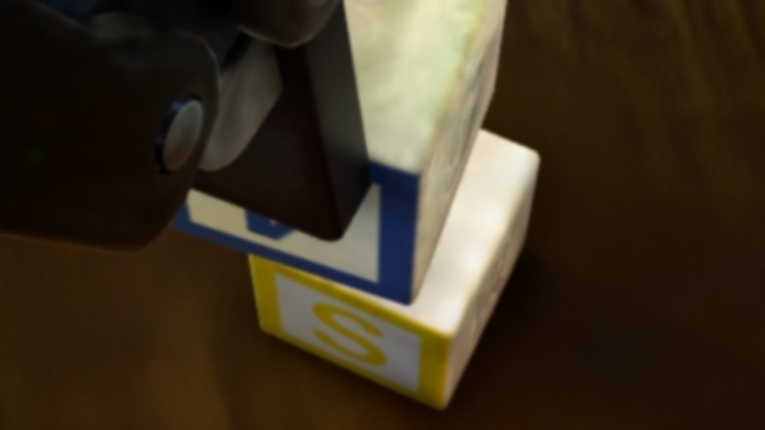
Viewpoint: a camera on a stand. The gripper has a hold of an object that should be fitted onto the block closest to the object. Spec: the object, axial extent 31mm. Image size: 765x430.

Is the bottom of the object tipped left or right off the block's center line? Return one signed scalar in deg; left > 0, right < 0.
0

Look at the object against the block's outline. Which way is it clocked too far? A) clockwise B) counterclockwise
B

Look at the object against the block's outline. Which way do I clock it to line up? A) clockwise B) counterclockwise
A

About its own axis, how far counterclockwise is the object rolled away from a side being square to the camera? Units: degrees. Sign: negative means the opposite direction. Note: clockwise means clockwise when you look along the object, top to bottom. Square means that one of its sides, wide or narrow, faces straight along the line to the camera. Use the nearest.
-22

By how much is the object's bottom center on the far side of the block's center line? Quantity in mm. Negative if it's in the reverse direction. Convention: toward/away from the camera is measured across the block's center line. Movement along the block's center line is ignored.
-8

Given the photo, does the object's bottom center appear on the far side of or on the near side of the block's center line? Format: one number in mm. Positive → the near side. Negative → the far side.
8

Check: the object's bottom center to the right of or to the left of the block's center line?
left

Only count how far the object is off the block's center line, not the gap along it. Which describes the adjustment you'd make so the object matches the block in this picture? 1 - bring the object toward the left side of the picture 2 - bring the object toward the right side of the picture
2

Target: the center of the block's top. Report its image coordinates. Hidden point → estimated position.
[395, 197]

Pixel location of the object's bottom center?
[332, 155]

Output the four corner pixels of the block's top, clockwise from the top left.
[344, 68], [544, 150], [452, 339], [242, 246]

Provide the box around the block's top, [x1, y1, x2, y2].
[242, 68, 544, 339]

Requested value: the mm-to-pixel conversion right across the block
7.7

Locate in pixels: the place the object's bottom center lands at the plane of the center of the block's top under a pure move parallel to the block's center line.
[337, 256]
